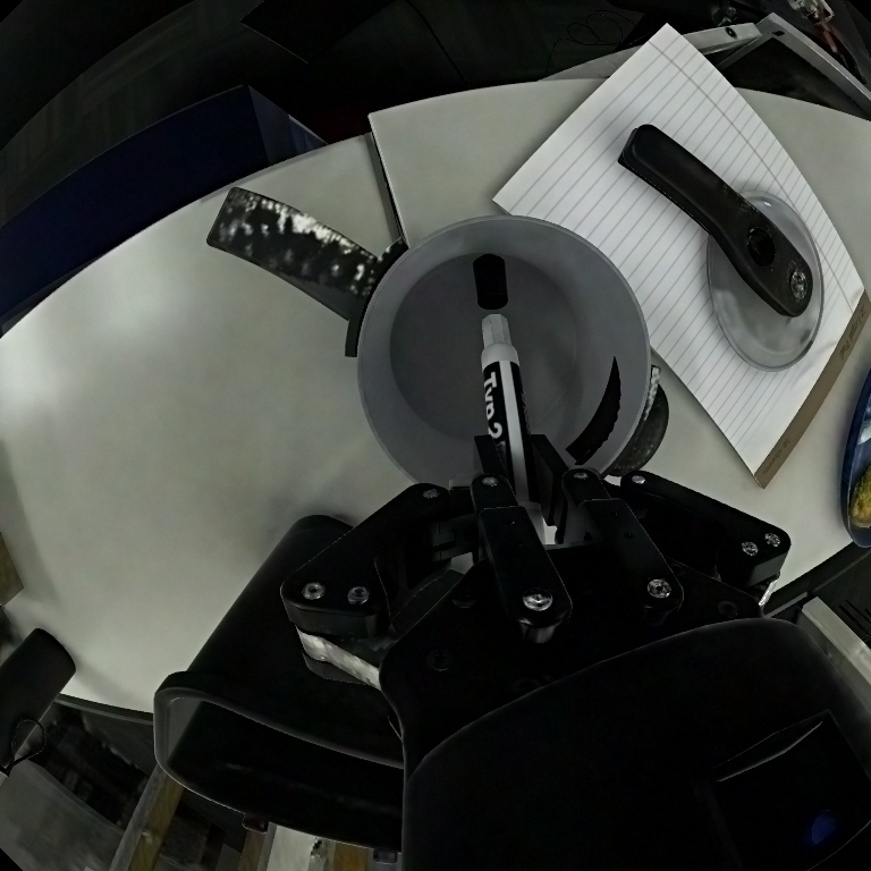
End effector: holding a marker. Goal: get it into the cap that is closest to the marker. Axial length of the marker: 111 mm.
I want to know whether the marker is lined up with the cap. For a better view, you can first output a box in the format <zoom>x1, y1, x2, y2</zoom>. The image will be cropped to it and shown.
<zoom>400, 220, 580, 400</zoom>
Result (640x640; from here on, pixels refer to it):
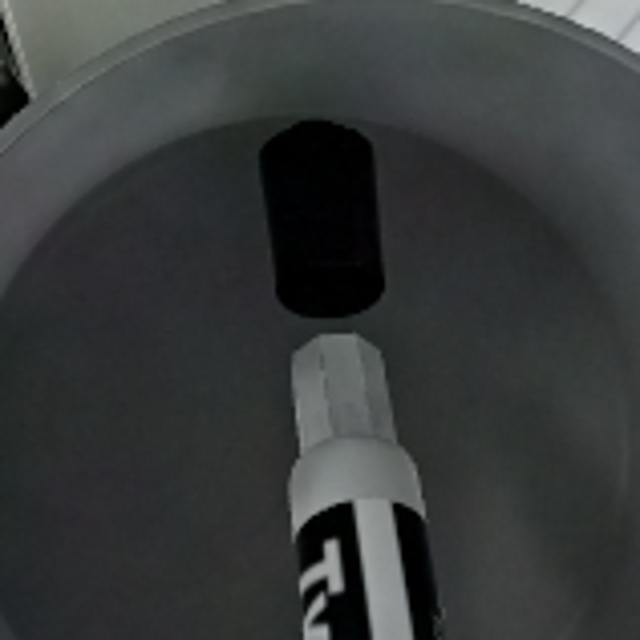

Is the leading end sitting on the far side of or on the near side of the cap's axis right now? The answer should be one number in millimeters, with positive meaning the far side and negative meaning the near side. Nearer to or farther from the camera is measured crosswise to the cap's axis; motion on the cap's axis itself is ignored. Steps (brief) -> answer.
Leading end at (335,364), cap at (331,291)
Gap along the axis ≈ 14.6 mm
Pushed straight in, it lands at (326,278)
Its miss has a component of 14.0 px to the near side
Scale that way ≈ 3.75 px/mm
Offset = 14.0 / 3.75 = 3.7 mm
Answer: -3.7

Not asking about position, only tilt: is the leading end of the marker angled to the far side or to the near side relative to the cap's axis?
Far side

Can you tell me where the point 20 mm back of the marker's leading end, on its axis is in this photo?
(352,476)

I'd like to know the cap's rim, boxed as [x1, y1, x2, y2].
[285, 266, 376, 315]

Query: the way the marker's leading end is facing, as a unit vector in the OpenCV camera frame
[-0.03, -0.88, 0.46]

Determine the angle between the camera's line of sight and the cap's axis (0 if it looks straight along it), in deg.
57

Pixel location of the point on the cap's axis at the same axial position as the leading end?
(340,377)
